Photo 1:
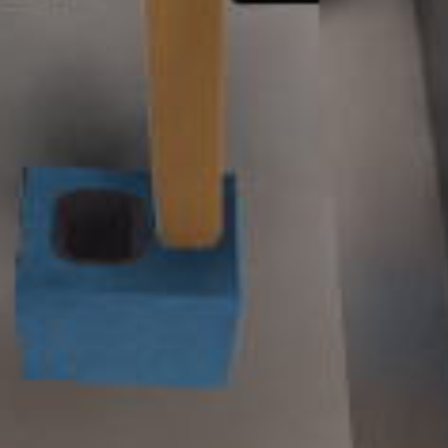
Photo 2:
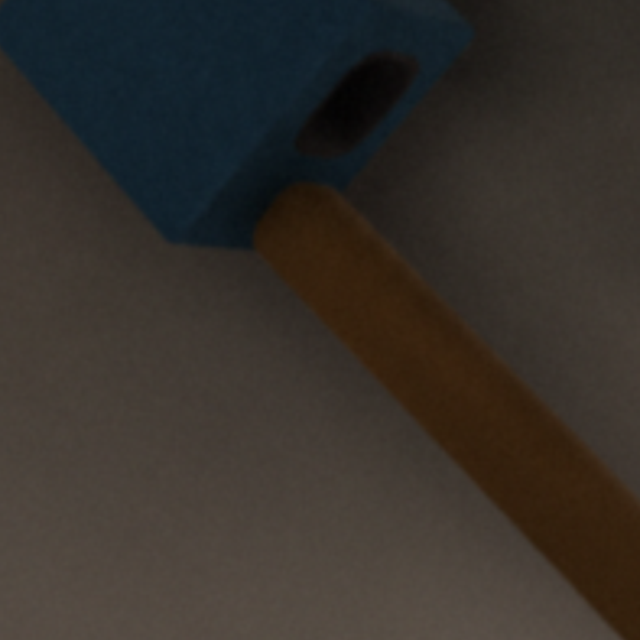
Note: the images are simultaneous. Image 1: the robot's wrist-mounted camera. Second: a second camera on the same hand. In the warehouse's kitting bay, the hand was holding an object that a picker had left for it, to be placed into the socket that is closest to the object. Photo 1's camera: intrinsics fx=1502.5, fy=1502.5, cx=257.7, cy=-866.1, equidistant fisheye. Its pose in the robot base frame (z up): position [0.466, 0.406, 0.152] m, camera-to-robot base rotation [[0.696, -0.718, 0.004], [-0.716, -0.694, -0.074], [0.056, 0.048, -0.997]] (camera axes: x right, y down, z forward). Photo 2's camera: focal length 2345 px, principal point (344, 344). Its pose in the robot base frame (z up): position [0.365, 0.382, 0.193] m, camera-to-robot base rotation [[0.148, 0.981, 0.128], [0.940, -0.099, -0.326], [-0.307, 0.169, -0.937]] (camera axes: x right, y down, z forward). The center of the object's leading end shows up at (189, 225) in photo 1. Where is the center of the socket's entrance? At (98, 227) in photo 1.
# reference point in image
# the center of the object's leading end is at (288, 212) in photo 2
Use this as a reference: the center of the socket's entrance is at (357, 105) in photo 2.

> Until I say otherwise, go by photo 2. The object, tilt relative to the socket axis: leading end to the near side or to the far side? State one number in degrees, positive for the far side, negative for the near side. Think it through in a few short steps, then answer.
If it were straight, the object would be seen about 67° from end-on
It's seen about 61° from end-on
Its back end leans 67 - 61 = 6° to the near side, so its leading end points to the far side
Answer: +6
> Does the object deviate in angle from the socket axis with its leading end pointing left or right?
Left
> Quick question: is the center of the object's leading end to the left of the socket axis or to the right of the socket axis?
Left
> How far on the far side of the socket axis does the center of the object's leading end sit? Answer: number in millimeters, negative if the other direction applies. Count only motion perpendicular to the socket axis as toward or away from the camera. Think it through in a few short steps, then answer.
Photo 2: leading end at (288, 212), socket at (357, 105)
Photo 1: leading end at (189, 225), socket at (98, 227)
Let g be the gap along the axis, d the offset away from photo 2's camera, and s the offset to the right in photo 2
s ≈ -9.2 mm
In photo 2 it looks 2.3 mm out along the axis: 0.91 g + 0.41 d + 0.01 s = 2.3
In photo 1 it looks 0.5 mm out along the axis: 0.52 g + 0.81 d + 0.28 s = 0.5
Solving: g = 1.3 mm, d = 3.0 mm
Answer: +3.0
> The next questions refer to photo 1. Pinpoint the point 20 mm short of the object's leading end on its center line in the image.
(186, 139)
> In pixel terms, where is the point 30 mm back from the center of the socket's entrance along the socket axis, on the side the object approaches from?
(101, 73)
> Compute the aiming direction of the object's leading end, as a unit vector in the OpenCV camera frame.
[-0.02, 0.93, 0.37]
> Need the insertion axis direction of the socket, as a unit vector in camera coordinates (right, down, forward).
[-0.08, 0.95, 0.29]
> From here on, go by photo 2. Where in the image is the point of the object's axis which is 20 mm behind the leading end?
(457, 388)
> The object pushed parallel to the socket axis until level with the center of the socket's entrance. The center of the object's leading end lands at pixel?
(277, 200)
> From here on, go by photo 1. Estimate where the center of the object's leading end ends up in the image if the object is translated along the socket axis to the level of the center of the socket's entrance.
(188, 231)
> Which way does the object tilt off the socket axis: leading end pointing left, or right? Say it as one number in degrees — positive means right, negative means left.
+3
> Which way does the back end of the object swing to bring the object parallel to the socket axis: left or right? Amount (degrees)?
Right, 3 degrees
